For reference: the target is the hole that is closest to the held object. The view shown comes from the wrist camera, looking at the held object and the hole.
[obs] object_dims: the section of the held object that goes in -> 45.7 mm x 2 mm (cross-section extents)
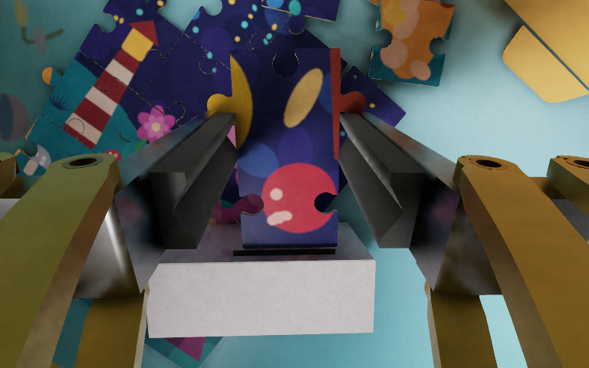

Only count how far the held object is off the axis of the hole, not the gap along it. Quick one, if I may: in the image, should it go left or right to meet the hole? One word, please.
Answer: left
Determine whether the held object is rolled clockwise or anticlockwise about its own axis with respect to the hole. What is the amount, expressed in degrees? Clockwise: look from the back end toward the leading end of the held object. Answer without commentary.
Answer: Clockwise, 1 degree
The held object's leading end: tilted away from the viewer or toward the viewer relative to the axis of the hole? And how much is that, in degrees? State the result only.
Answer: Away, 5 degrees
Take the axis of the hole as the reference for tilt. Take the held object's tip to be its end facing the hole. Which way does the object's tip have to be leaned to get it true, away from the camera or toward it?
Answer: Toward
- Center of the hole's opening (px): [284, 252]
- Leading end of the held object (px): [290, 247]
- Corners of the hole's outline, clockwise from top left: [232, 250], [335, 248], [338, 254], [229, 256]
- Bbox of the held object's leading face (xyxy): [242, 245, 337, 249]
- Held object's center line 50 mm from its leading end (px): [287, 143]
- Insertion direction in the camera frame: [0.01, 0.99, 0.14]
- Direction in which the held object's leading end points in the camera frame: [0.02, 0.97, 0.23]
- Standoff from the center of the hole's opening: 2.5 mm
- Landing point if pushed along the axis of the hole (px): [290, 252]
